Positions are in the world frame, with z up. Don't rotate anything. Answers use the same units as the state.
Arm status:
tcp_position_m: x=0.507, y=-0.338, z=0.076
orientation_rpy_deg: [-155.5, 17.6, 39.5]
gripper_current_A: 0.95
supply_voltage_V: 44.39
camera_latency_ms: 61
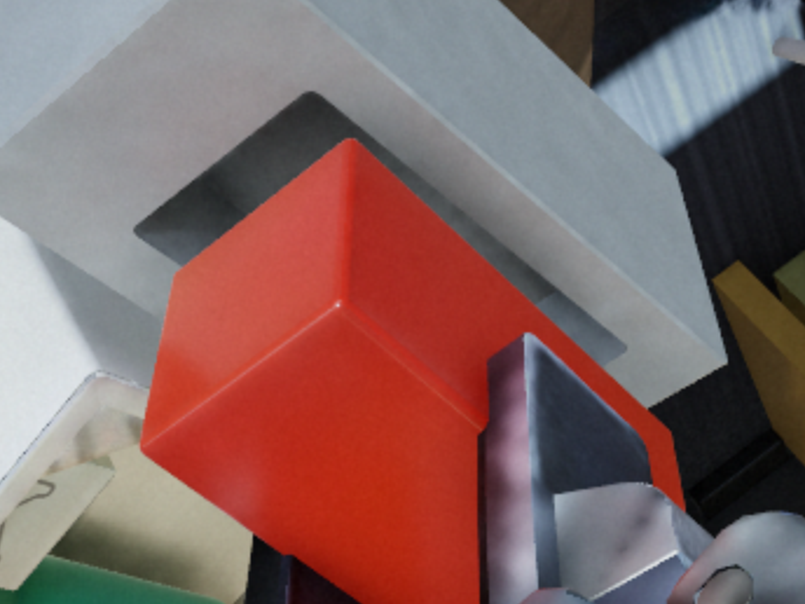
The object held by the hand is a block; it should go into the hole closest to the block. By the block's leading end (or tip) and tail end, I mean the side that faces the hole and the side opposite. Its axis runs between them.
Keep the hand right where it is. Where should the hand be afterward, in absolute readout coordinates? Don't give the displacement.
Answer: x=0.507, y=-0.338, z=0.076
